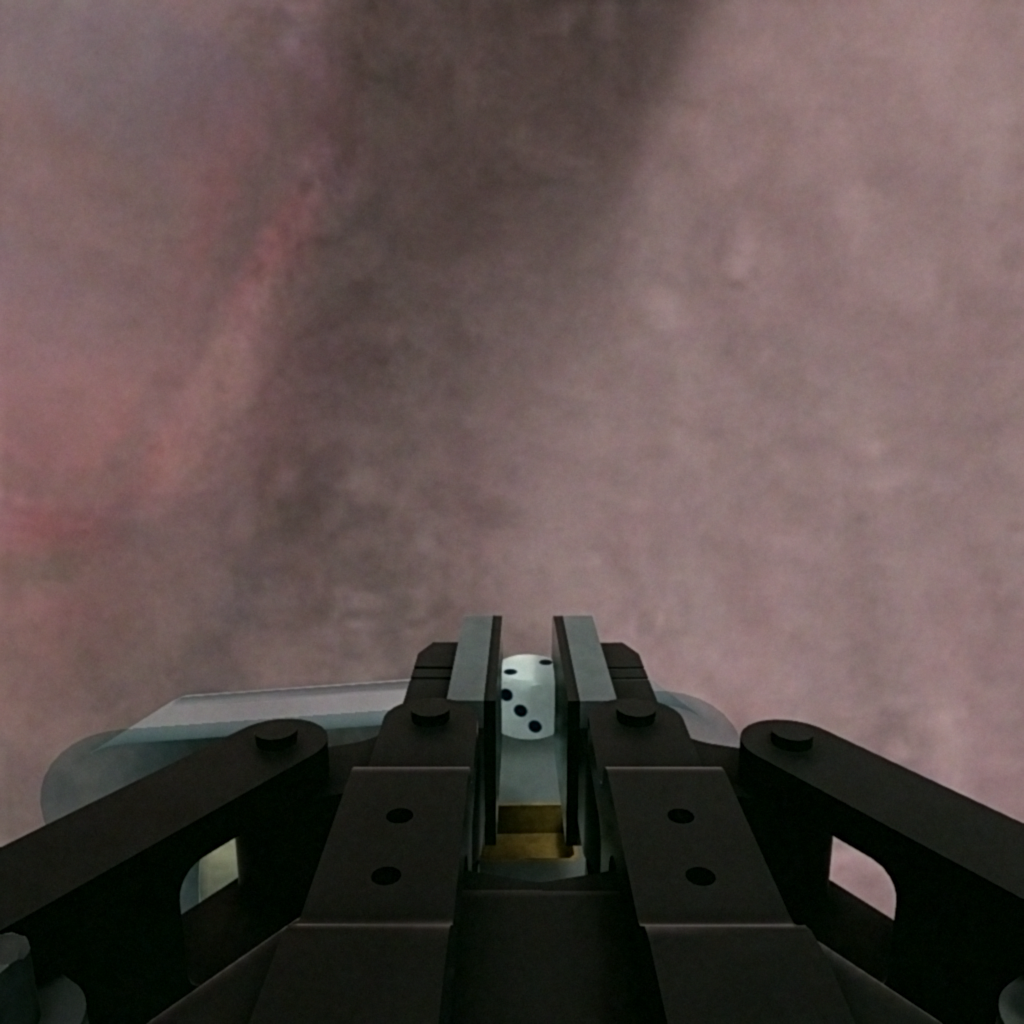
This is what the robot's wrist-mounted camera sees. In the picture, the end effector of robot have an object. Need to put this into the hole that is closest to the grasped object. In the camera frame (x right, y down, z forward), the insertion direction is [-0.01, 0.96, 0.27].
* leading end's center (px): [528, 724]
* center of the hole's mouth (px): [527, 830]
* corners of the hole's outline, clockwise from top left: [483, 805], [566, 804], [574, 857], [483, 859]
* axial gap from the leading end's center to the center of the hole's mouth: 27.8 mm
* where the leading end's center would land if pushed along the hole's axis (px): [526, 861]

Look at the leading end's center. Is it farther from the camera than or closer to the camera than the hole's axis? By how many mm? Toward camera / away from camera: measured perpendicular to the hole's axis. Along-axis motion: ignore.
closer, 9.1 mm

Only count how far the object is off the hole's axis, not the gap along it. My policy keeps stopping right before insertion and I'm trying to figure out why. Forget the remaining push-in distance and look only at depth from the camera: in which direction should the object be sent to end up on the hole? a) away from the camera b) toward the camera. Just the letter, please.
a

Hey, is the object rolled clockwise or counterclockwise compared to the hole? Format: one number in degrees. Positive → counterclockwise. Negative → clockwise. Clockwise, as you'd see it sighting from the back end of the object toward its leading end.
-16

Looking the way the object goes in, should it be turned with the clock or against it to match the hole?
Against it

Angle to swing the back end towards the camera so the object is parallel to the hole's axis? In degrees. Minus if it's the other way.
0

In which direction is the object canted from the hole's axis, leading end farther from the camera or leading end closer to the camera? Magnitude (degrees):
0 degrees

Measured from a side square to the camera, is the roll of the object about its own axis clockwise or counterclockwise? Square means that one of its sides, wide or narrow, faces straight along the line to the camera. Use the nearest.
clockwise

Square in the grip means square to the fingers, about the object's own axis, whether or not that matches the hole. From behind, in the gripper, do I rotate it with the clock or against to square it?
against

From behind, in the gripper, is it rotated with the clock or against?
with
